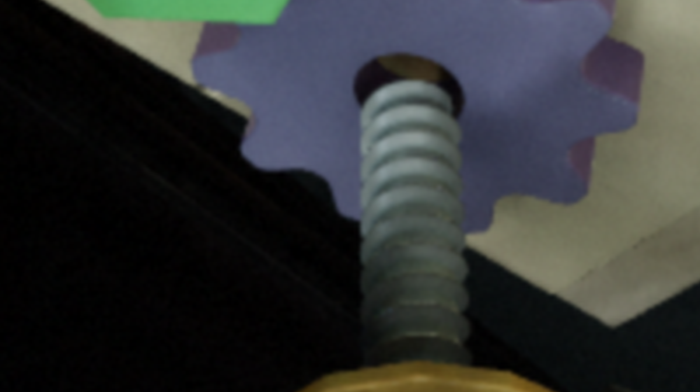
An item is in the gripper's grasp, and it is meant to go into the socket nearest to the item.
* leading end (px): (407, 109)
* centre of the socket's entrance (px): (408, 95)
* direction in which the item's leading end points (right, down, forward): [0.01, -0.84, 0.55]
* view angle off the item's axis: 46°
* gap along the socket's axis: 2 mm
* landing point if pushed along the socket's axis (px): (409, 98)
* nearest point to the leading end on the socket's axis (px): (405, 106)
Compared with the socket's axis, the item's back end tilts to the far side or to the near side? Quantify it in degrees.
near side, 3°
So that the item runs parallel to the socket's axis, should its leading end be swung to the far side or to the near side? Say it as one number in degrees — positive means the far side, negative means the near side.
-3
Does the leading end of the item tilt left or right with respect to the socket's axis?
left
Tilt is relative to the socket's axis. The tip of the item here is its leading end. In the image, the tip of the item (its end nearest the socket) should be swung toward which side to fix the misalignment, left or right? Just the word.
right
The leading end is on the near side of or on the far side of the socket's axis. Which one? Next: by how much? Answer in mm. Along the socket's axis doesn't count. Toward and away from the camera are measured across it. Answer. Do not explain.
0 mm
